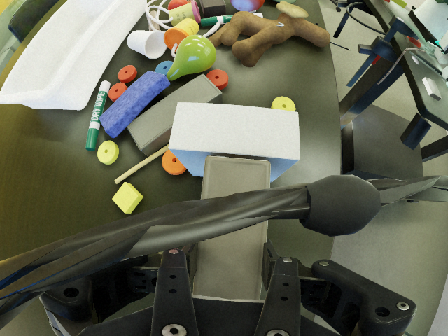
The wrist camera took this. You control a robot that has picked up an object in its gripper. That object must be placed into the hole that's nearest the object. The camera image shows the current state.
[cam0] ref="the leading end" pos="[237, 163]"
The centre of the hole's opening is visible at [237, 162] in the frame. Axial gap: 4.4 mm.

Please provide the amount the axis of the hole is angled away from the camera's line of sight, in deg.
75
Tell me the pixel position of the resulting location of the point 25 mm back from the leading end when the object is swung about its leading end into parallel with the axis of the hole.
[234, 195]
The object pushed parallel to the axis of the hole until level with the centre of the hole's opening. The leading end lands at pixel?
[237, 157]
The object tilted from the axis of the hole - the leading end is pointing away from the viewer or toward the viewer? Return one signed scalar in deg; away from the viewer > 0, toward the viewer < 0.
0
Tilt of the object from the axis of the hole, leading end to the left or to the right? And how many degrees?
1° left
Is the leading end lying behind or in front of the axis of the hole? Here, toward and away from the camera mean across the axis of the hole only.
In front
